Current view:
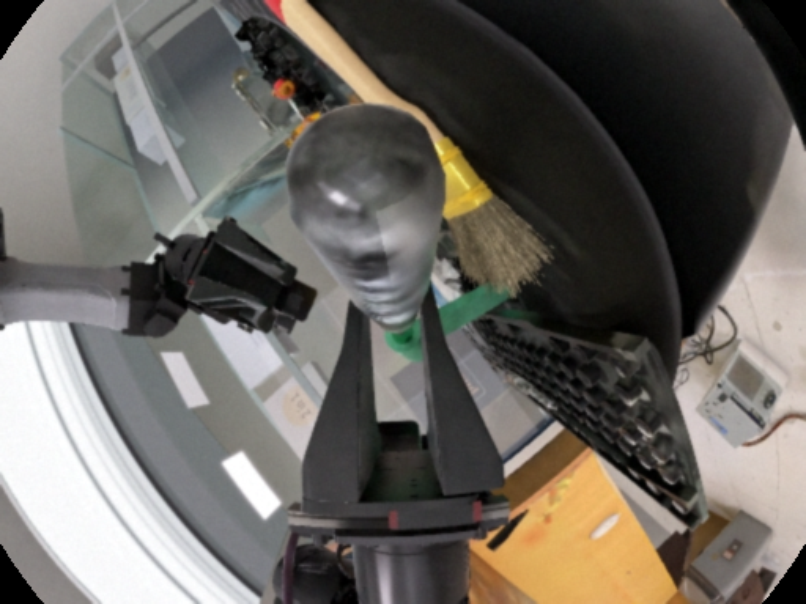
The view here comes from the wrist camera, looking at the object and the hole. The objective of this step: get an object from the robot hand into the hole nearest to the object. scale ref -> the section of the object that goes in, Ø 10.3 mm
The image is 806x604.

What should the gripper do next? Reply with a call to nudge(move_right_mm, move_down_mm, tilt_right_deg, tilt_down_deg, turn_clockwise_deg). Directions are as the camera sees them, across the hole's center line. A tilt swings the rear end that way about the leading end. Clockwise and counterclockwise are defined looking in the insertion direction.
nudge(-0.1, -0.1, -14, -6, 0)
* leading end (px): [400, 331]
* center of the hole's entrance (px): [402, 333]
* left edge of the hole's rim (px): [391, 334]
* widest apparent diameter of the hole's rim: 23 px
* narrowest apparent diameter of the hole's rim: 21 px
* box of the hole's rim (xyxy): [391, 322, 413, 344]
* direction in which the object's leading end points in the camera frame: [0.03, 0.25, 0.97]
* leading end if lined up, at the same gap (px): [400, 331]
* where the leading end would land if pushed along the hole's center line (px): [402, 333]
